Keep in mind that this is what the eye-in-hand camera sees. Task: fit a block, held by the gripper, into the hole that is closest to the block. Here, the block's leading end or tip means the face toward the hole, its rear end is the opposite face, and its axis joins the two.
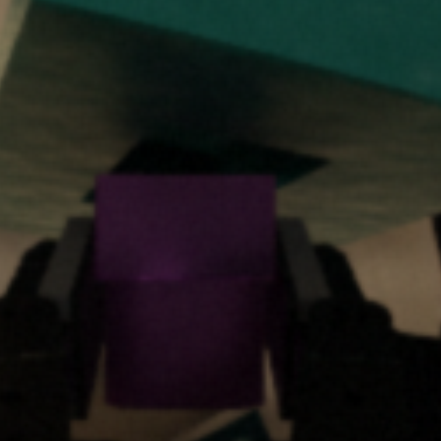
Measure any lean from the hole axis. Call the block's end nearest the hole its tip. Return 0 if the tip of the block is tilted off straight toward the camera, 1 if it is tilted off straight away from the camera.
0

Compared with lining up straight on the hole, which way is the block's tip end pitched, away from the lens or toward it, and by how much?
Toward the lens, 5°

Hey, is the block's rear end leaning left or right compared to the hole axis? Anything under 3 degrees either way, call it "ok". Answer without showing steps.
Right

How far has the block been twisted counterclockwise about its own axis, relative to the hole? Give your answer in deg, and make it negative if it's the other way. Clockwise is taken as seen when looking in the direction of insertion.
+19

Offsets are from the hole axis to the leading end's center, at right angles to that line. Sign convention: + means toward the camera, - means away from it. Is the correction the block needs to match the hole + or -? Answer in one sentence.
The correction is -.

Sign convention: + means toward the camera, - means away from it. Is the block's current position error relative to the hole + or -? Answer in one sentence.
The error is +.

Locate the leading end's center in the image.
x=185, y=203

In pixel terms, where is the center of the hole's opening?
x=188, y=184

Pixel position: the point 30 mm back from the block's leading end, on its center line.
x=185, y=351

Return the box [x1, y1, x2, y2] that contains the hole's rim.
[78, 122, 333, 225]

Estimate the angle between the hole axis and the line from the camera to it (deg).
74 degrees

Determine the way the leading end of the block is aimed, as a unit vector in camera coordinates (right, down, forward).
[0.00, -0.99, 0.17]

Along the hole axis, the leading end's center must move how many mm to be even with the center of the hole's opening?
7.7 mm

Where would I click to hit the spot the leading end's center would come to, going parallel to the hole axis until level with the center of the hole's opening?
x=189, y=167

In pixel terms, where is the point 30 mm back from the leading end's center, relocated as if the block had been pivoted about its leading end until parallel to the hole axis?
x=170, y=350

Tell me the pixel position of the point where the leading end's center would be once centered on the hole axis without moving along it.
x=185, y=217

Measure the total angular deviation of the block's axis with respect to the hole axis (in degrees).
8 degrees
